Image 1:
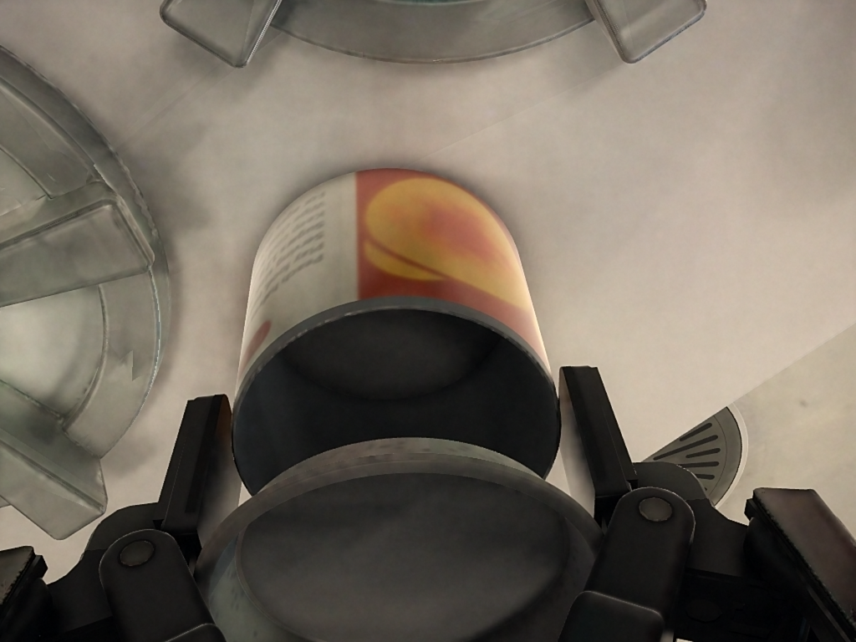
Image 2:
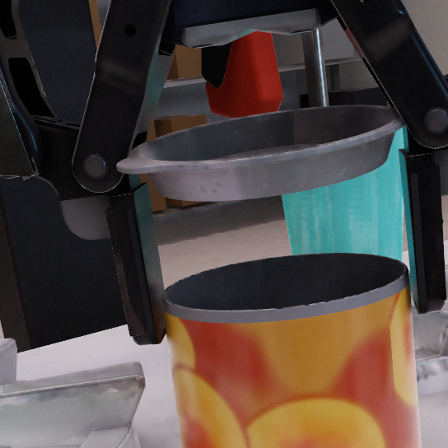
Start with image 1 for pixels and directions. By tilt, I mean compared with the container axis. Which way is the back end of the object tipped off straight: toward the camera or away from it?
The back end is tipped away from the camera.
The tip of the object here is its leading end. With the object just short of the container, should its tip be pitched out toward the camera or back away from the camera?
Back away from the camera
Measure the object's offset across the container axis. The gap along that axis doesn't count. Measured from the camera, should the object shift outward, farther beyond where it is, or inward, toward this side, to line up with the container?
Inward
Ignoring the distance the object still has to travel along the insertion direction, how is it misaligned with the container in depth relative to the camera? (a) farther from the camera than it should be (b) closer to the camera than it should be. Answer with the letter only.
a
